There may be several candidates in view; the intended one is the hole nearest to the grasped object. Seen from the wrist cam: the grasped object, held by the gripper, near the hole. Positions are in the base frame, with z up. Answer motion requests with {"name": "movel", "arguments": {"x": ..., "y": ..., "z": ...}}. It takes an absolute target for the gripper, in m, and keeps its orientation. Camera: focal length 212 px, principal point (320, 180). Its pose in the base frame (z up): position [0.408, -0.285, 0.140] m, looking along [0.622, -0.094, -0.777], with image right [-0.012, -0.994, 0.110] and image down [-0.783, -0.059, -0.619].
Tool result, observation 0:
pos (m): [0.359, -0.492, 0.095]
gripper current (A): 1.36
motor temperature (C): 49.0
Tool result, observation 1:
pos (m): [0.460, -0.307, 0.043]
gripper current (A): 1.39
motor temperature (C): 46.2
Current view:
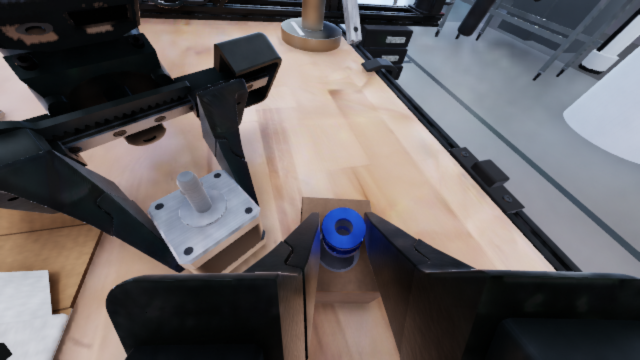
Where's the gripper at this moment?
[0.460, -0.307, 0.043]
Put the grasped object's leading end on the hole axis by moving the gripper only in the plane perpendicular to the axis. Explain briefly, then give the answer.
Now at [0.460, -0.307, 0.043]
Move by [-0.002, 0.001, 0.000]
x: 0.460 - 0.002 = 0.458
y: -0.307 + 0.001 = -0.306
z: 0.043 + 0.000 = 0.043
Answer: {"name": "movel", "arguments": {"x": 0.458, "y": -0.306, "z": 0.043}}
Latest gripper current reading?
1.39 A
